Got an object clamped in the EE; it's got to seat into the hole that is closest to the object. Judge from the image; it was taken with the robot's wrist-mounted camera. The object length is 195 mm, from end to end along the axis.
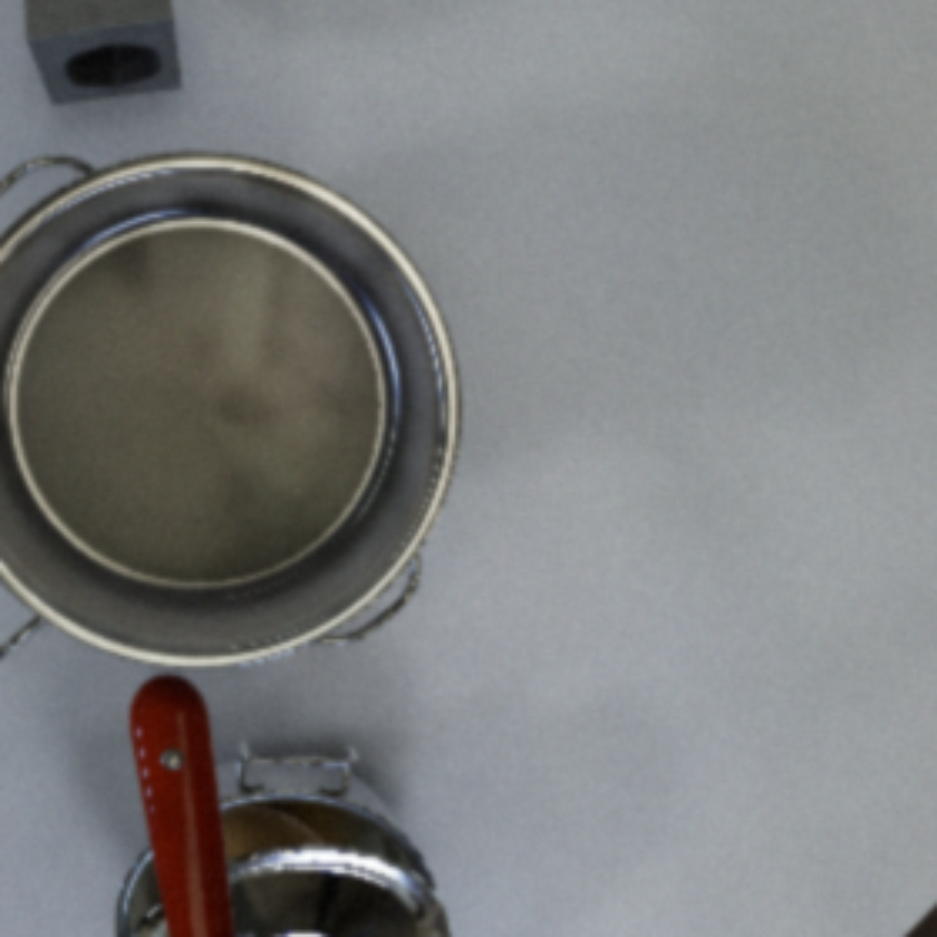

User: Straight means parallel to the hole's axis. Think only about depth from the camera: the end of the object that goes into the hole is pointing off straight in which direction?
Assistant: Toward the camera
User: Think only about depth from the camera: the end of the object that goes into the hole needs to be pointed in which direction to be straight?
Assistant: Away from the camera
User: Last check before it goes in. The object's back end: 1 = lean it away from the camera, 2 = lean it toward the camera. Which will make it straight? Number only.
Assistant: 2
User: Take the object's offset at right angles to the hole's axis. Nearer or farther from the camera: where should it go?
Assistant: nearer
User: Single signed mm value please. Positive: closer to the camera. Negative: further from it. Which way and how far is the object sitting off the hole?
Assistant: -13
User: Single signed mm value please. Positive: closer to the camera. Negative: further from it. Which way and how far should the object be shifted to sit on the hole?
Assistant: 13
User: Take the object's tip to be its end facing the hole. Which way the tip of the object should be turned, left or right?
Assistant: It should be turned to the right.
